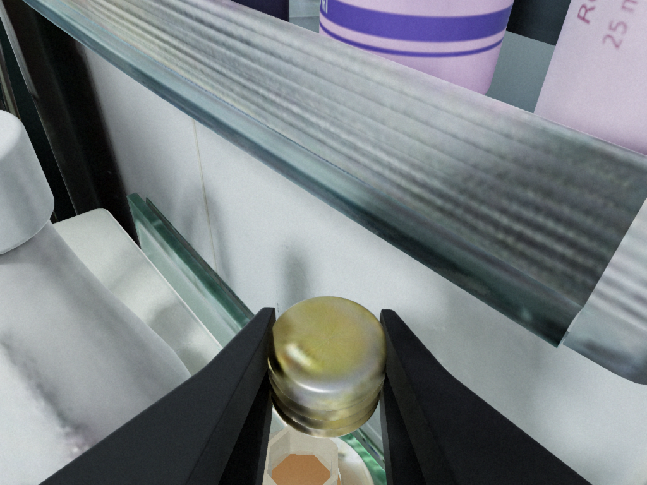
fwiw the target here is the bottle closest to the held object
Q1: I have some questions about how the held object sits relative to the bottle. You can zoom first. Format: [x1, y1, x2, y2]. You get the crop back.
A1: [200, 275, 410, 485]
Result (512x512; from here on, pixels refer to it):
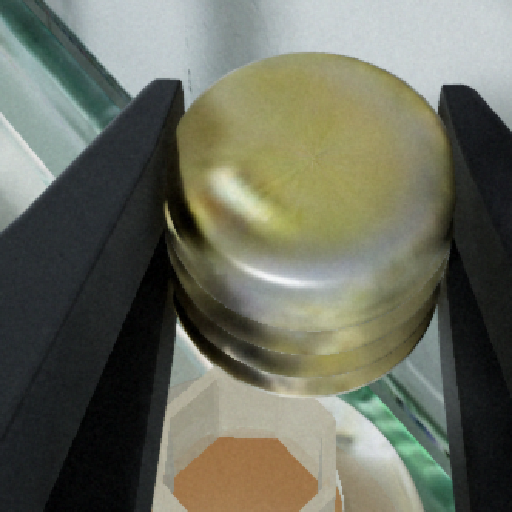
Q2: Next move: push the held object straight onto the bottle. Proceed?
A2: No. Swing the held object's rear end 4° farther from the camera, pivoting on its lower end. Shift the held object 5.5 mm left and 6.0 mm closer to the camera. Then push it straight on.
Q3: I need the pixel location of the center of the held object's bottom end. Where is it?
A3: (304, 264)
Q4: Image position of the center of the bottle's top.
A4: (244, 452)
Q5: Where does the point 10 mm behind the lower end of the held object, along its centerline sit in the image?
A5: (307, 208)
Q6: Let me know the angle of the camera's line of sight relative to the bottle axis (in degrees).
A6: 25
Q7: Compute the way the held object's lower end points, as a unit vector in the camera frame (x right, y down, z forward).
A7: [-0.02, 0.71, 0.70]
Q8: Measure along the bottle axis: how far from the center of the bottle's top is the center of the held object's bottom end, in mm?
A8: 26.7 mm
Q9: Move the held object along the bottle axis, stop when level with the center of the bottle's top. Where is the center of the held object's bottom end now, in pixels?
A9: (296, 399)
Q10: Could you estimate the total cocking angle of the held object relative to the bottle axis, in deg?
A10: 4
